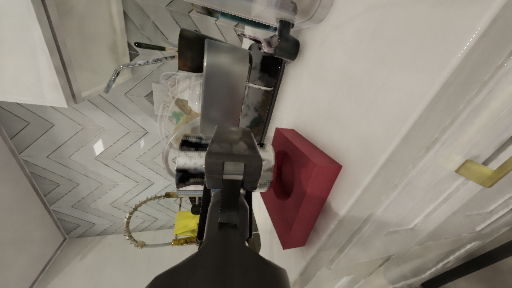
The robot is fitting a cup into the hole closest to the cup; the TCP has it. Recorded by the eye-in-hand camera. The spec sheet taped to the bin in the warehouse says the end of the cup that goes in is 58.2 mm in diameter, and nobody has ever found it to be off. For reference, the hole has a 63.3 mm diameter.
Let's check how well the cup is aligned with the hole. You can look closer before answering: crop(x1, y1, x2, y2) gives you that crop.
crop(150, 70, 320, 240)
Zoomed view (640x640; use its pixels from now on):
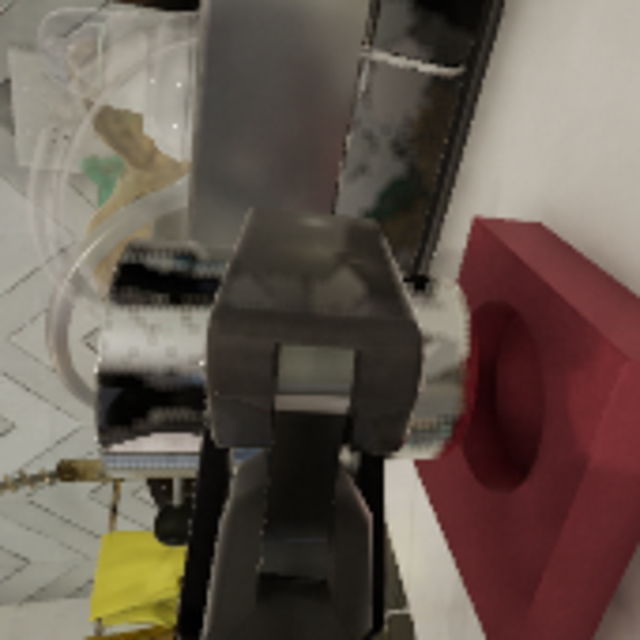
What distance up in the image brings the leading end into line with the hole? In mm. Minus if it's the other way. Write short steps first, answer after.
Leading end at x=453, y=366, hole at x=492, y=394
Gap along the axis ≈ 15.6 mm
Pushed straight in, it lands at x=496, y=367
Its miss has a component of 26.9 px up in the image
Scale that way ≈ 3.05 px/mm
Offset = 26.9 / 3.05 = 8.8 mm
So: -8.8
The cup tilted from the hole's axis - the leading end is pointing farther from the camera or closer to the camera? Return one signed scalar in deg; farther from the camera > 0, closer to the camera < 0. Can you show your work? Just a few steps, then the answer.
If it were straight, the cup would be seen about 66° from end-on
It's seen about 73° from end-on
Its back end leans 73 - 66 = 7° farther from the camera, so its leading end points closer to the camera
So: -7
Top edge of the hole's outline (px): x=490, y=300
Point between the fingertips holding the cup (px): x=296, y=337
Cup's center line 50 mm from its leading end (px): x=296, y=360
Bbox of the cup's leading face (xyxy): [431, 285, 480, 450]
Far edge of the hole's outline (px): x=452, y=392
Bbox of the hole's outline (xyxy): [452, 299, 544, 494]
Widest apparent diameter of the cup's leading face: 165 px
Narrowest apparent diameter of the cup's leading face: 49 px
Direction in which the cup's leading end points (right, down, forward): [0.98, 0.06, 0.20]
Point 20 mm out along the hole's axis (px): x=436, y=394
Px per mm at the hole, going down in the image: 3.1
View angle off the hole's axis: 62°
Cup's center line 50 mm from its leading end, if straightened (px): x=298, y=364
